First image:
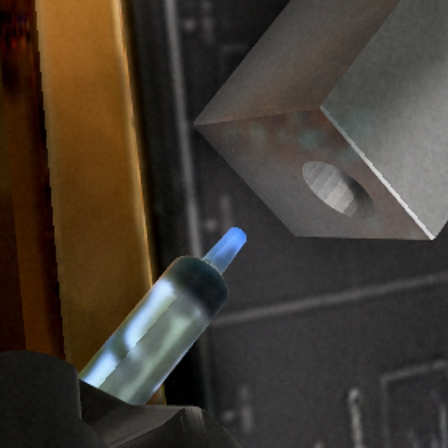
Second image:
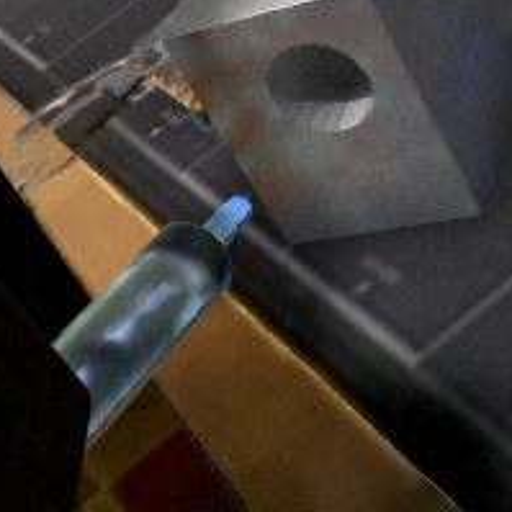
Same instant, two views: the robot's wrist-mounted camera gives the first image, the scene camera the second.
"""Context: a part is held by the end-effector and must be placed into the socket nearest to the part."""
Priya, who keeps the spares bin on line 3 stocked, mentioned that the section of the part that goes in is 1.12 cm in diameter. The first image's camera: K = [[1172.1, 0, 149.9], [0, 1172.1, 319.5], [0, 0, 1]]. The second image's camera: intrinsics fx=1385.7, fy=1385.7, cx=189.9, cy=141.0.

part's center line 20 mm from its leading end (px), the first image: [175, 311]
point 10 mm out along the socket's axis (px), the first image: [306, 232]
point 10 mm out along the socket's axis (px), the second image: [299, 135]
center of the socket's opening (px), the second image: [319, 88]
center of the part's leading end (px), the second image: [242, 205]

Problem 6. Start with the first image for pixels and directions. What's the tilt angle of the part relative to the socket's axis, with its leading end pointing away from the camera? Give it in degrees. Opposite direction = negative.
13
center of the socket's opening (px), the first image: [338, 190]
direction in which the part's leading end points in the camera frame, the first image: [0.57, -0.69, 0.46]

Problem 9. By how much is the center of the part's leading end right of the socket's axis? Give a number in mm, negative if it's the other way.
-9.4

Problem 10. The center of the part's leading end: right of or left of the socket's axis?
left
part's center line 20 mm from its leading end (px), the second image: [163, 292]
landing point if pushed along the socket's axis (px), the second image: [280, 121]
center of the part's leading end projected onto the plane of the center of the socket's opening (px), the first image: [296, 158]
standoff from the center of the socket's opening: 17.8 mm
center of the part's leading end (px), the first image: [239, 233]
